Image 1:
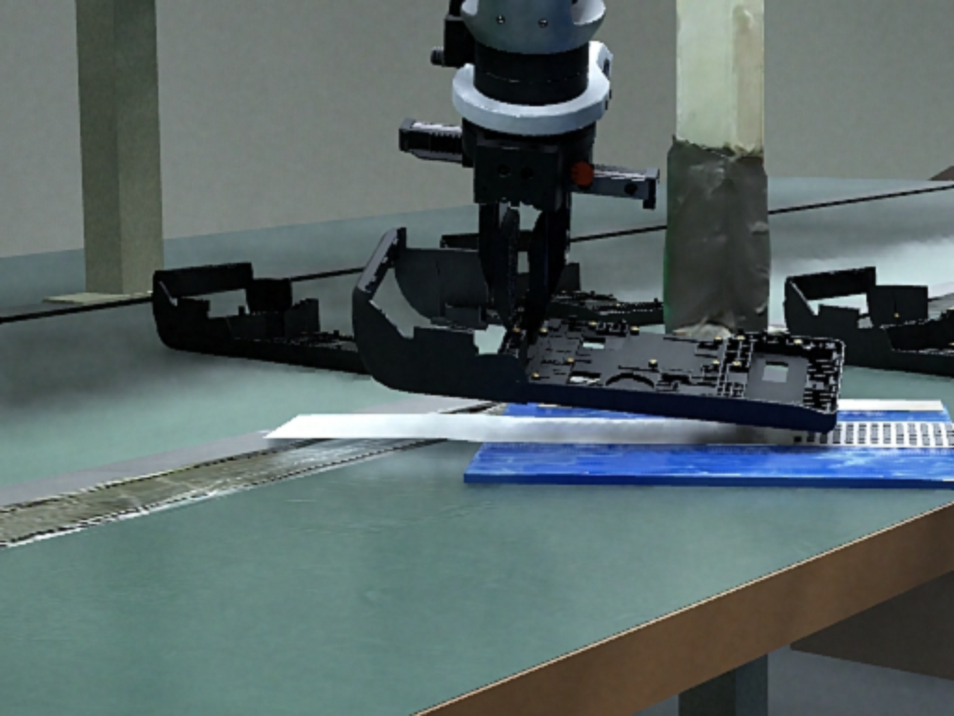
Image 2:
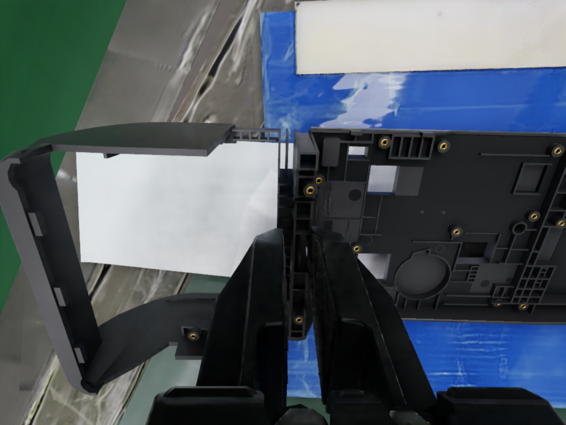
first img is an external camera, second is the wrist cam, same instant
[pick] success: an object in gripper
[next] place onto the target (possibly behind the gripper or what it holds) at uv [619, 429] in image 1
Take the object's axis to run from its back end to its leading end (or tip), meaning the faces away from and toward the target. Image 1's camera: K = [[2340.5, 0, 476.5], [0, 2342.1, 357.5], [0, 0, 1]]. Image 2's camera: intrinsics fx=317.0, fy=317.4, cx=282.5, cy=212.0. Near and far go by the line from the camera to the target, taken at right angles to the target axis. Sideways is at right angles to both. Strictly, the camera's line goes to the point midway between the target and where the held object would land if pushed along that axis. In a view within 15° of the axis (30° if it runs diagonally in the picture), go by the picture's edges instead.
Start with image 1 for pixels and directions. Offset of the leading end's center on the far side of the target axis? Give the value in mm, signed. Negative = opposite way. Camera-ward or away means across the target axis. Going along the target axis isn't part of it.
-0.9
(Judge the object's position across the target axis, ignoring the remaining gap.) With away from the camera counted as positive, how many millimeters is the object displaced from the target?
-0.9 mm
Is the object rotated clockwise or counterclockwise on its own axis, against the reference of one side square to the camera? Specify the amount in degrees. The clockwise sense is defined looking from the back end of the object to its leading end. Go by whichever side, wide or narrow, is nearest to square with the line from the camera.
6° clockwise
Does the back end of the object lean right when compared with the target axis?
Yes
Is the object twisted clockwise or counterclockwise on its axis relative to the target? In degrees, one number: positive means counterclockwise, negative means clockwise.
-1
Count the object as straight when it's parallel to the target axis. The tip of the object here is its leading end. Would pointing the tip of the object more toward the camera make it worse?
No
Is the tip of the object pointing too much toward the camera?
No
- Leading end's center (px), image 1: (618, 375)
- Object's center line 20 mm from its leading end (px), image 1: (621, 335)
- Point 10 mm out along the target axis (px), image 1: (619, 408)
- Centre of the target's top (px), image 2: (392, 215)
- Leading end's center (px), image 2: (408, 225)
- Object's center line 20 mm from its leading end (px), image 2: (429, 252)
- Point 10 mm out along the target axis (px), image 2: (397, 218)
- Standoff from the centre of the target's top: 25.0 mm
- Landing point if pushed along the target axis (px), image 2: (391, 217)
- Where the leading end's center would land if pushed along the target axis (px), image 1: (619, 430)
